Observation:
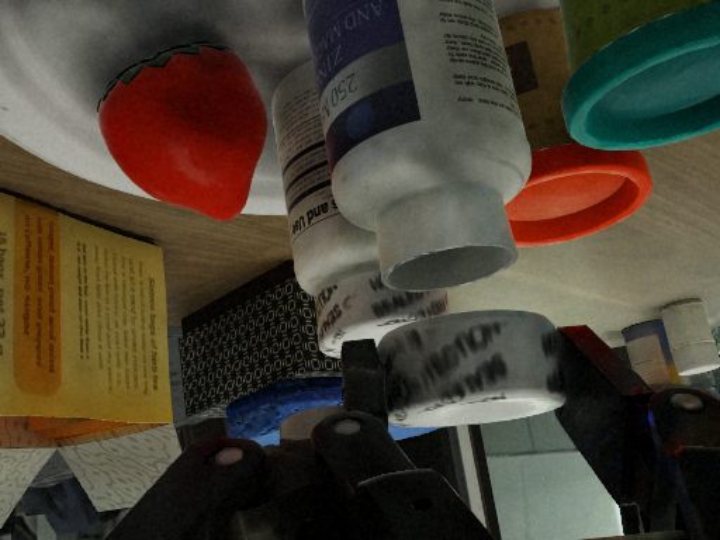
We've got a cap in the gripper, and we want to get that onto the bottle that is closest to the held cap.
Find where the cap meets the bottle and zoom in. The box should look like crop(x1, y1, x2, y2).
crop(280, 210, 590, 520)
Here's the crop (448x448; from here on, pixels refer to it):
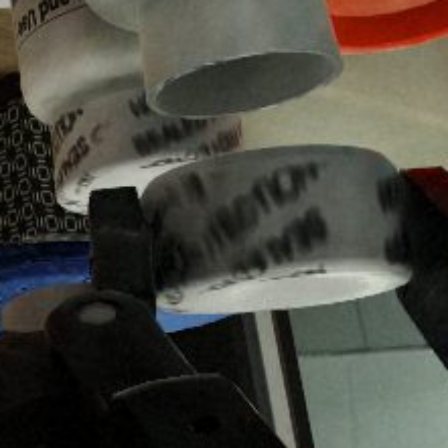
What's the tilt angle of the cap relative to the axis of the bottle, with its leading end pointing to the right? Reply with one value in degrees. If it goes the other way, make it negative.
+4
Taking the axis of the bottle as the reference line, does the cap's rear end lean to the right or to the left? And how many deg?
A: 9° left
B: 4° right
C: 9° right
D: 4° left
D
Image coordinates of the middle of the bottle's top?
x=244, y=86
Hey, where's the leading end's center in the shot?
x=266, y=177
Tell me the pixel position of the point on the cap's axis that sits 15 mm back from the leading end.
x=278, y=276
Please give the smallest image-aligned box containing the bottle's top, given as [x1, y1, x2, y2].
[147, 49, 344, 119]
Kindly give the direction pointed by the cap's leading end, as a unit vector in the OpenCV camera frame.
[-0.08, -0.95, 0.31]
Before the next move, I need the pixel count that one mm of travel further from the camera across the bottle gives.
1.9
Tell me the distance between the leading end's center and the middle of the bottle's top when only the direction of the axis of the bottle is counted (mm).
14.6 mm
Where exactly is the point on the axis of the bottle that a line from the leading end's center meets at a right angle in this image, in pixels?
x=262, y=178
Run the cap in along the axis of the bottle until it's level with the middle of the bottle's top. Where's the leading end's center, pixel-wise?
x=248, y=85
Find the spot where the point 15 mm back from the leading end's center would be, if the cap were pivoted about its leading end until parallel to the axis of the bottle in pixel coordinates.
x=285, y=275
